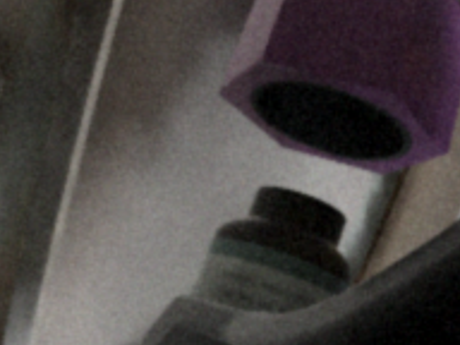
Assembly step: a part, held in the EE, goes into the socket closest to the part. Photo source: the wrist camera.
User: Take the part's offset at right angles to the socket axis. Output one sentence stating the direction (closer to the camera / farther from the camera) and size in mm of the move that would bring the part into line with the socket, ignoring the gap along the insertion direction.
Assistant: Move it 5.8 mm closer to the camera.
